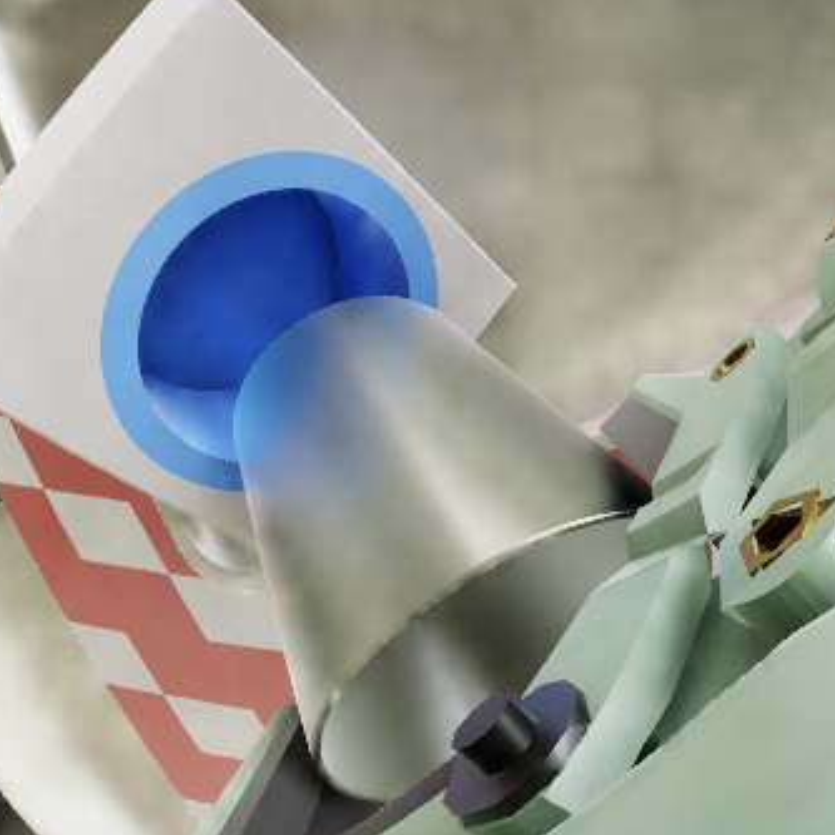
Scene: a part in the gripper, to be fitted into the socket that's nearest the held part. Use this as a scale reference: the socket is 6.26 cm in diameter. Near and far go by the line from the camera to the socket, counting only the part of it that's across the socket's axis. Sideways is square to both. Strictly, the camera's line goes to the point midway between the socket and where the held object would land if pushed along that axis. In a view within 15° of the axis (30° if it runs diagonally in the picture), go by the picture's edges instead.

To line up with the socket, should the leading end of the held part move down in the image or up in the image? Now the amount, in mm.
Up, 0.5 mm
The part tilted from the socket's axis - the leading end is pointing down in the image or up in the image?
Up
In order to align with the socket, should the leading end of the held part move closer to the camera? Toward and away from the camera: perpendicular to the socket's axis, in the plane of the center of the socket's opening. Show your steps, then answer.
Leading end at (356, 407), socket at (282, 333)
Gap along the axis ≈ 11.3 mm
Pushed straight in, it lands at (333, 385)
Its miss has a component of 72.3 px farther from the camera
Scale that way ≈ 3.77 px/mm
Offset = 72.3 / 3.77 = 19.2 mm
Final answer: Yes
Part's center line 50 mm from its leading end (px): (459, 571)
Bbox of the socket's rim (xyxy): [138, 188, 410, 463]
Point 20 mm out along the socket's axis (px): (323, 372)
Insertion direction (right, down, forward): [-0.49, -0.29, 0.82]
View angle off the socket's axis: 32°
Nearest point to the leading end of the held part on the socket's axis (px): (304, 355)
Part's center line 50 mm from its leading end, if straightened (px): (496, 536)
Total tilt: 10°
